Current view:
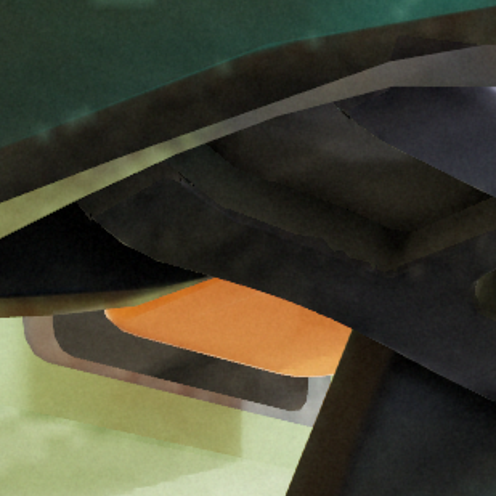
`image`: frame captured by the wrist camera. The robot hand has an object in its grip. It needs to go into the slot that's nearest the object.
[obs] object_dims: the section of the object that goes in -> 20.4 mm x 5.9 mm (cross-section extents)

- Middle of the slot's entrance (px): (188, 330)
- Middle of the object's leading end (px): (203, 320)
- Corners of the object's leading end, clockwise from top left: (94, 248), (307, 311), (305, 387), (87, 331)
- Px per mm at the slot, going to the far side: 10.6
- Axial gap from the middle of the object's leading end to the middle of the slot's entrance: 1.6 mm
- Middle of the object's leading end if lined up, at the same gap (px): (204, 323)
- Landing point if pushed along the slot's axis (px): (187, 327)
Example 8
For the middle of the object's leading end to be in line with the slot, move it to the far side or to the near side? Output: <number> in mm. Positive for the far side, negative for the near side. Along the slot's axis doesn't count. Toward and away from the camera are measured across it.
0.0
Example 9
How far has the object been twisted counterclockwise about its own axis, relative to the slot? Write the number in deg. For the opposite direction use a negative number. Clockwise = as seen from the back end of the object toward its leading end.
-1
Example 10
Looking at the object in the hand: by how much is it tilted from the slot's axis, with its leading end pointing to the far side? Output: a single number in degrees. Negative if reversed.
4
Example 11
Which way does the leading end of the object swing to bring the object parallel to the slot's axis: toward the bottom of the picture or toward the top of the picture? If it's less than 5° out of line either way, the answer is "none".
none
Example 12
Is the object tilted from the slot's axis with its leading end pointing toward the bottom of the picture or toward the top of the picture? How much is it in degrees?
0°
